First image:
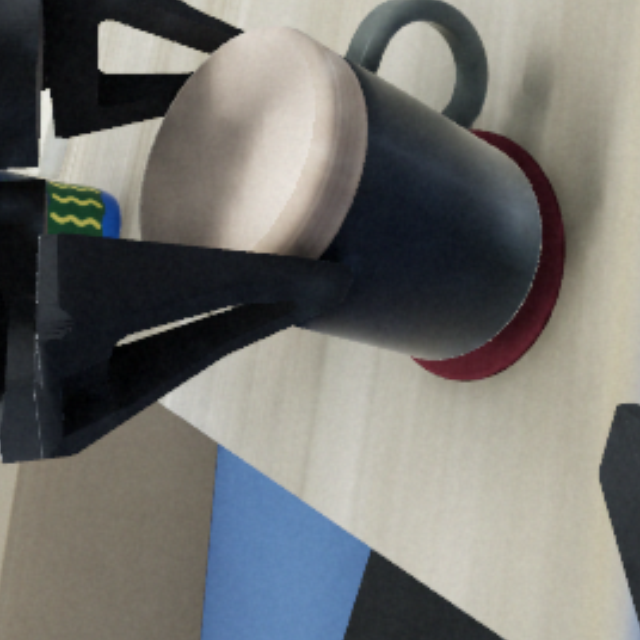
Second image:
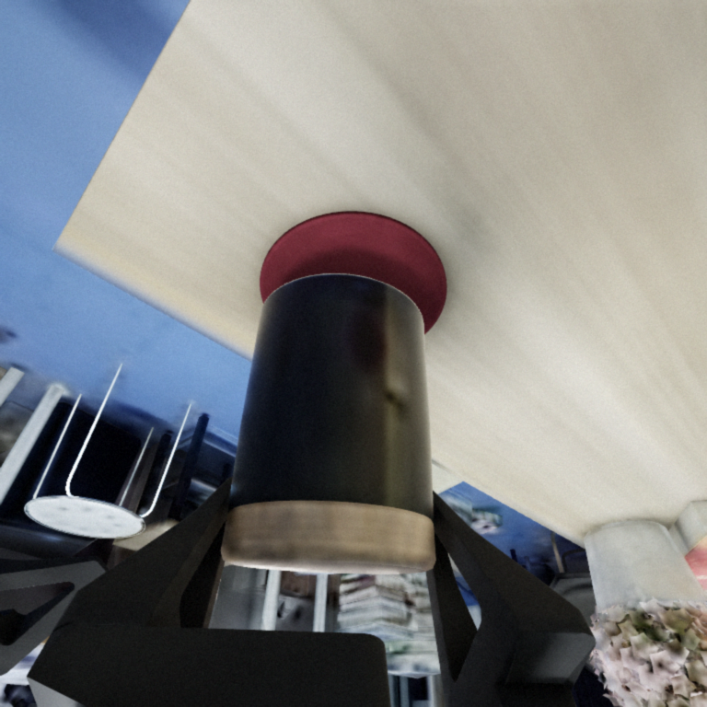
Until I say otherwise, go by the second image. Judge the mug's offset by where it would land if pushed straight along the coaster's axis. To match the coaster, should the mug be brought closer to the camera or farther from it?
Closer
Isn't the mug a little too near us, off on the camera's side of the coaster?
No
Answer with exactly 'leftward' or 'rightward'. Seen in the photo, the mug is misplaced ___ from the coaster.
leftward
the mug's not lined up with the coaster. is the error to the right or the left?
to the left
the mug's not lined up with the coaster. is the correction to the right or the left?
to the right
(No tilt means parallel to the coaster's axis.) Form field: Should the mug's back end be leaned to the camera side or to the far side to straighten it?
The back end should be leaned 12° to the camera side.
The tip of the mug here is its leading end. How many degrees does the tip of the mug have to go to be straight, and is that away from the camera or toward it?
12°, away from the camera
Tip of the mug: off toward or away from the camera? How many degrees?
Toward, 12°
